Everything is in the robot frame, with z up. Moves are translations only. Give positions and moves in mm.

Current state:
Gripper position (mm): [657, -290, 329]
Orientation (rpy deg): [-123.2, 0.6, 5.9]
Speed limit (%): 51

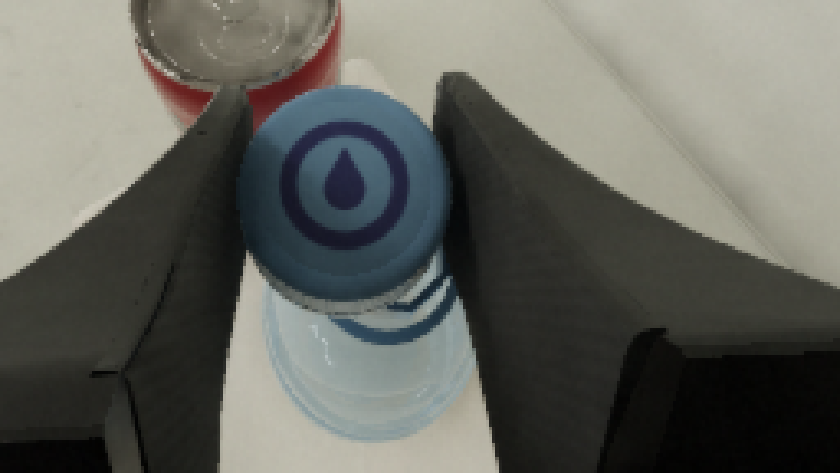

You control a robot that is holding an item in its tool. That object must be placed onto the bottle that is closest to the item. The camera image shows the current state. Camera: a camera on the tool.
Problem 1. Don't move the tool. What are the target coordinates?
[657, -290, 329]
